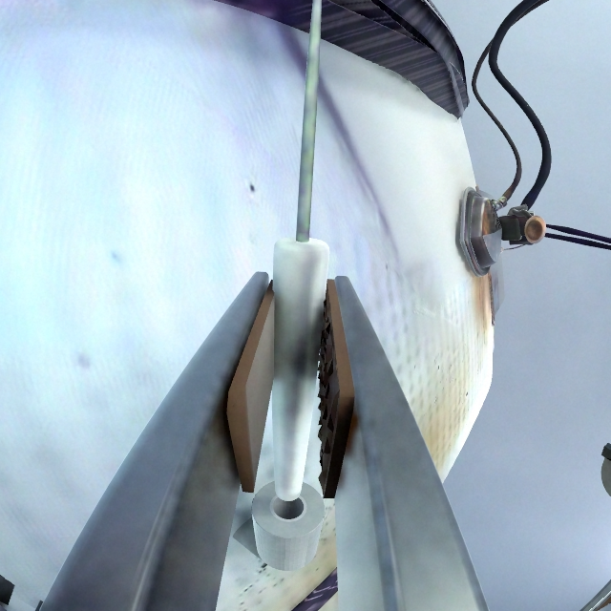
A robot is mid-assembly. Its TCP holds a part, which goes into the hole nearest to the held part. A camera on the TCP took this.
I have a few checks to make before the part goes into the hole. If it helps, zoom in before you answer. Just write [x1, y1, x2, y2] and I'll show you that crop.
[220, 430, 340, 550]
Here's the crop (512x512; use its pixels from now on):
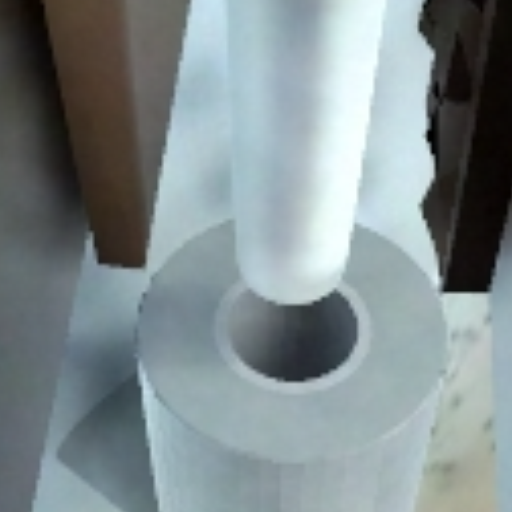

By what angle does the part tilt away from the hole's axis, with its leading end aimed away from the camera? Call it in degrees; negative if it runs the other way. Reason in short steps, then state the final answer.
Leading end at x=291, y=267
30 mm back along its center line: x=301, y=65
If it were straight, that would be at x=299, y=58
The difference has a component of 6.1 px toward the camera
At about 9.22 px/mm, that's 6.1 / 9.22 = 0.7 mm
Its rear end leans asin(0.7 / 30) = 1° that way, so its leading end points away from the camera
So: 1

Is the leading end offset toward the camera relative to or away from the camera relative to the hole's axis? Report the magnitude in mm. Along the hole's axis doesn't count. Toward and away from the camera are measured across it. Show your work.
Leading end at x=291, y=267, hole at x=292, y=327
Gap along the axis ≈ 15.2 mm
Pushed straight in, it lands at x=288, y=345
Its miss has a component of 18.8 px toward the camera
Scale that way ≈ 7.97 px/mm
Offset = 18.8 / 7.97 = 2.4 mm
So: toward, 2.4 mm

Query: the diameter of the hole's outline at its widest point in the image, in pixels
133 px

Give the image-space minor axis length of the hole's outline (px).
106 px

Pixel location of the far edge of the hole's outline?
x=294, y=275

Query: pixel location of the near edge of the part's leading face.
x=289, y=311

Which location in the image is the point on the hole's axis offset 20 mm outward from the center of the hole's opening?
x=297, y=219
